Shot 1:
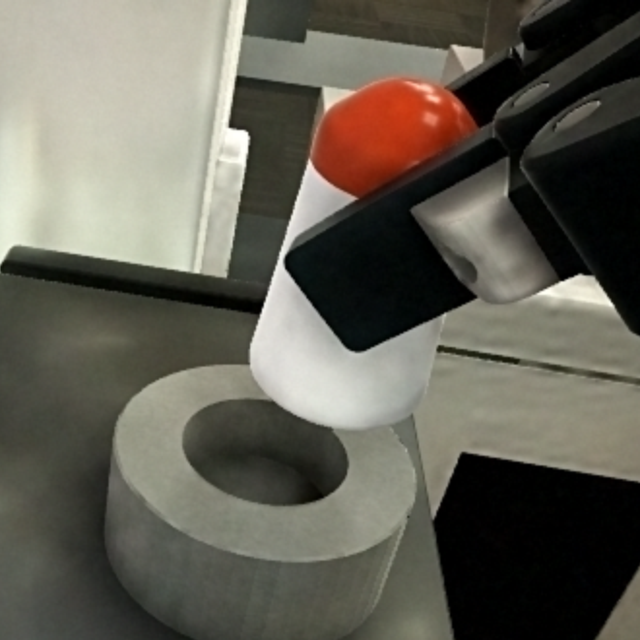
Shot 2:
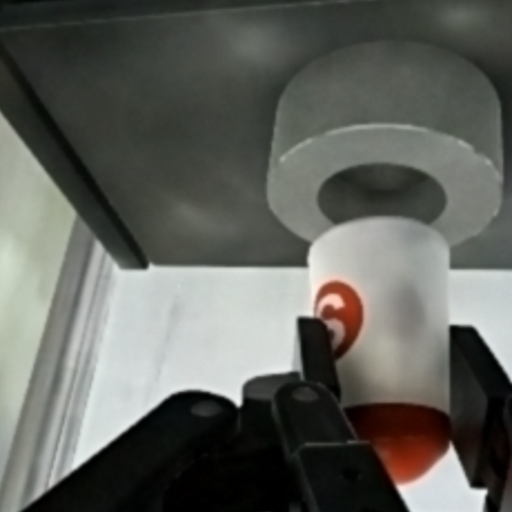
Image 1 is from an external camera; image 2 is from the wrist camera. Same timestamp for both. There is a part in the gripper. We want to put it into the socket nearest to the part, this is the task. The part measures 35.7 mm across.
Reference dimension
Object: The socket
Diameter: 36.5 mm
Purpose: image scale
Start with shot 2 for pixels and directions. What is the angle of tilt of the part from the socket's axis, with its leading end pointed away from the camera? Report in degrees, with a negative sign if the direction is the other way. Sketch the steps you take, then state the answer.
If it were straight, the part would be seen about 60° from end-on
It's seen about 60° from end-on
Its tail end leans 60 - 60 = 0°
Answer: 0
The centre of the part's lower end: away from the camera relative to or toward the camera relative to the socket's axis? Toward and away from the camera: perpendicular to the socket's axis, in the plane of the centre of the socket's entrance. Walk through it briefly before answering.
Shot 2: leading end at [377, 250], socket at [380, 202]
Shot 1: leading end at [335, 374], socket at [264, 448]
Let g be the gap along the axis, d the offset away from shot 2's camera, and s the offset to the right in shot 2
s ≈ -0.2 mm
In shot 2 it looks 12.4 mm out along the axis: 0.83 g + 0.56 d = 12.4
In shot 1 it looks 10.5 mm across the axis (right is positive): -1.0 d + 0.03 s = 10.5
Solving: g = 22.0 mm, d = -10.5 mm
Answer: toward
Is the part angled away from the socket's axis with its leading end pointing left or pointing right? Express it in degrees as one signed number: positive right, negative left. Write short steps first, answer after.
Leading end at [377, 250]
50 mm back along its center line: [386, 439]
If it were straight, that would be at [366, 439]
The difference has a component of 20.3 px right
At about 4.44 px/mm, that's 20.3 / 4.44 = 4.6 mm
Its tail end leans asin(4.6 / 50) = 5° that way, so its leading end points left
Answer: -5
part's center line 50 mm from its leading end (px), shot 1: [401, 145]
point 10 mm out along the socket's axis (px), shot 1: [273, 411]
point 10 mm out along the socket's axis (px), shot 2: [378, 232]
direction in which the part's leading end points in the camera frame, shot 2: [0.03, -0.90, 0.43]
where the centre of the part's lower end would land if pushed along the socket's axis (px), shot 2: [381, 180]
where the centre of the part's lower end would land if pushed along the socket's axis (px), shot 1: [312, 457]
